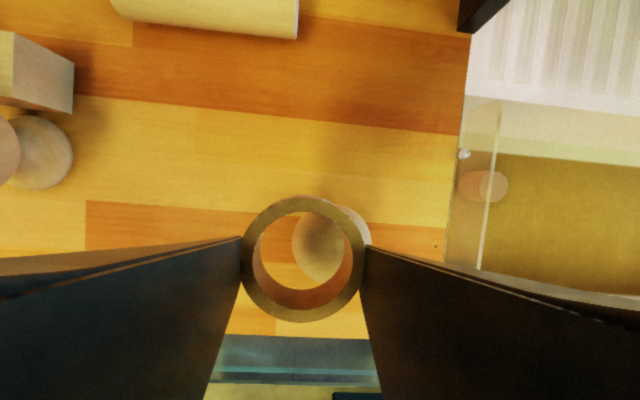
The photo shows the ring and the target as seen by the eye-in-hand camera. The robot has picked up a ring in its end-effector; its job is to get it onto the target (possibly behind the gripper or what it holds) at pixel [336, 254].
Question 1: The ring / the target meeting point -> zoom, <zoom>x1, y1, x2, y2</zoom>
<zoom>200, 130, 390, 320</zoom>
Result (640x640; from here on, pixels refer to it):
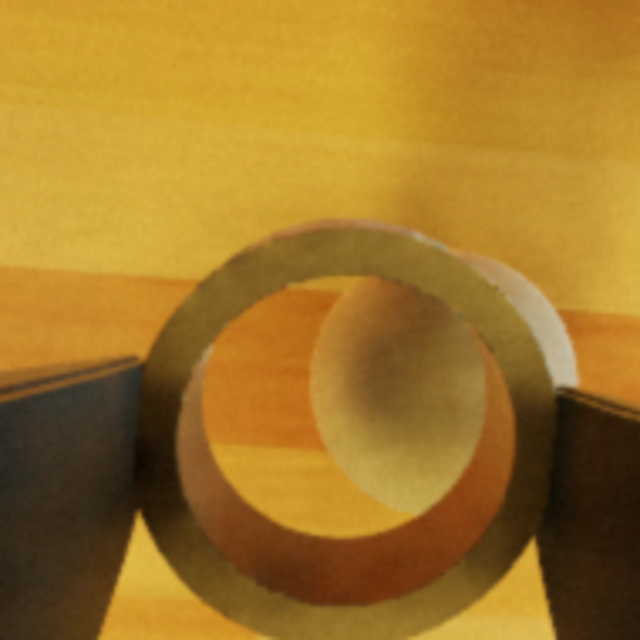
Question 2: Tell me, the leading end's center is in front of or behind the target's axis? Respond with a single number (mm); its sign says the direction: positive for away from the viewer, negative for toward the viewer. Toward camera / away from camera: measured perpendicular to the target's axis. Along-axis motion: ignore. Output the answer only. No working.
-10
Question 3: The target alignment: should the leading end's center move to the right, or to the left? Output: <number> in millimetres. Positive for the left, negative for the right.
-13
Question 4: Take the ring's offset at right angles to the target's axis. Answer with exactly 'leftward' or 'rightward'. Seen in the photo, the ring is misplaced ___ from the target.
leftward
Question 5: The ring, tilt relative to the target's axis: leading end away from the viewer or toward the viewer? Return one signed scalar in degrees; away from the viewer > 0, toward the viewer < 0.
0
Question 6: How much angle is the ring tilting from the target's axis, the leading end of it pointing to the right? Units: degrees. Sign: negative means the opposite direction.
-1
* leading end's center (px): [346, 399]
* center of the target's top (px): [460, 418]
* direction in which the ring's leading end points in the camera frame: [-0.08, -0.08, 0.99]
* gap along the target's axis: 14 mm
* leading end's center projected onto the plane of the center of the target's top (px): [345, 369]
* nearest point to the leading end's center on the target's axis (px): [477, 455]
